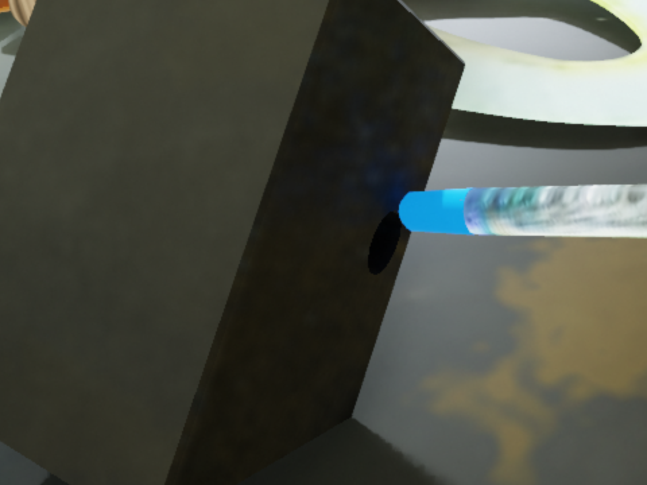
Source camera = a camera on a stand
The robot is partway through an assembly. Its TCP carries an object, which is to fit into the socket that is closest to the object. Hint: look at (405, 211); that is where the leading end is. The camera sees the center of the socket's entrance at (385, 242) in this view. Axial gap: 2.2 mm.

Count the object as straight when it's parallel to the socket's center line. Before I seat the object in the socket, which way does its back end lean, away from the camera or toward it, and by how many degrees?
Toward the camera, by 15.7 degrees.

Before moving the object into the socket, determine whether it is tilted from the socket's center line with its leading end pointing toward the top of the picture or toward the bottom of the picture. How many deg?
Down, 15.1 degrees

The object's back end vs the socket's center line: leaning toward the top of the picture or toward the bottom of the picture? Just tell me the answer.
Up
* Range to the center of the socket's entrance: 12.3 cm
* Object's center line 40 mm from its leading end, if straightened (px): (611, 283)
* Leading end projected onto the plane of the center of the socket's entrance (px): (395, 207)
